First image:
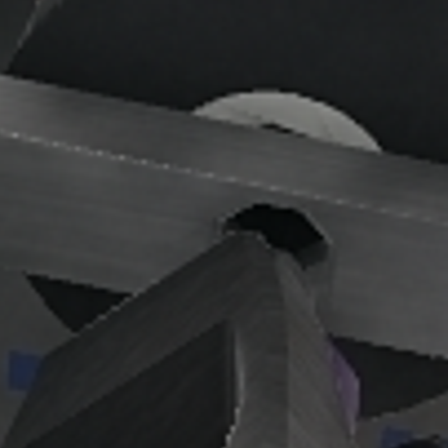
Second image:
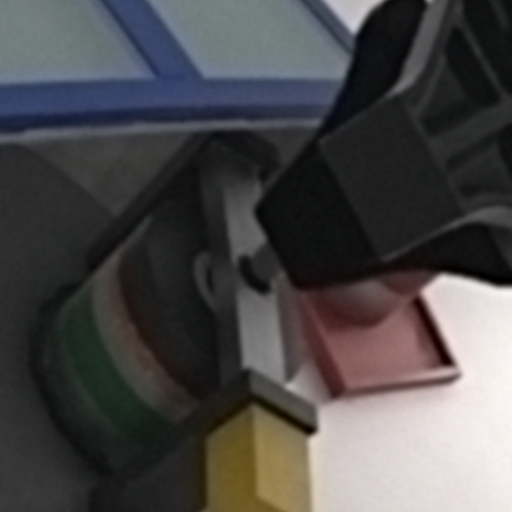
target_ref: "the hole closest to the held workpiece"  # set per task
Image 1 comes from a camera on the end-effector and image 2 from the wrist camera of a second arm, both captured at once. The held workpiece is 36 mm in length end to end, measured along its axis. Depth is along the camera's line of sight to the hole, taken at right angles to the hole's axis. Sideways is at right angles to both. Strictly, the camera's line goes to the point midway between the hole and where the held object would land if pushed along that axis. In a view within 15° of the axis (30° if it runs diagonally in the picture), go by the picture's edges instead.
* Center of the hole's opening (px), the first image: x=270, y=257
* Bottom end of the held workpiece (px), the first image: x=267, y=272
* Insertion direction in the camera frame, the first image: [0.15, -0.61, 0.78]
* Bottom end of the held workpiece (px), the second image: x=260, y=270
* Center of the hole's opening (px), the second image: x=254, y=274
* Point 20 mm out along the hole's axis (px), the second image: x=301, y=230
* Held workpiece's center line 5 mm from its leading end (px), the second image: x=271, y=260
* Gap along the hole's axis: 2.3 mm
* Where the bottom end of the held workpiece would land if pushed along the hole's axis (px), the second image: x=254, y=275
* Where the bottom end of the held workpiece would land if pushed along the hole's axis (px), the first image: x=271, y=256

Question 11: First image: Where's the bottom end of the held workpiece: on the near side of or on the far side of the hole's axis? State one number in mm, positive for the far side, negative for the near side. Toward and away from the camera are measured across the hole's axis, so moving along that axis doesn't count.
-0.2

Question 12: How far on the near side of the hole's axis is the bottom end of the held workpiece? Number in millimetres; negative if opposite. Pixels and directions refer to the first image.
0.2

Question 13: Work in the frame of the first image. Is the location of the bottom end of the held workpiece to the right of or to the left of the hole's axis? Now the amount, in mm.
Right, 0.1 mm

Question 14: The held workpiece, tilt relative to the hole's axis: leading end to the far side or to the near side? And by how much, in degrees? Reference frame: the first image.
Near side, 3°
